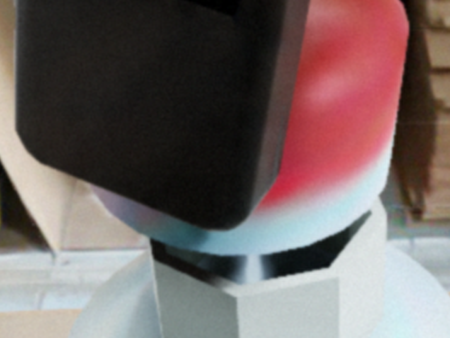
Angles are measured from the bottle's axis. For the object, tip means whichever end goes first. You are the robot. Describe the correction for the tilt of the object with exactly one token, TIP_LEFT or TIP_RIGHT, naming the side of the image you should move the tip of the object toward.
TIP_RIGHT

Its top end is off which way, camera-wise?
Away from the camera.

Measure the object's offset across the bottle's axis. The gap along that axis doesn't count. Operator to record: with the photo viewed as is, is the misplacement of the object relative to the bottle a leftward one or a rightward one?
Leftward

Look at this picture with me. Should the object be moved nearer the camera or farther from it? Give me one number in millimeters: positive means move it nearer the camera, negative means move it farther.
+1.0 mm
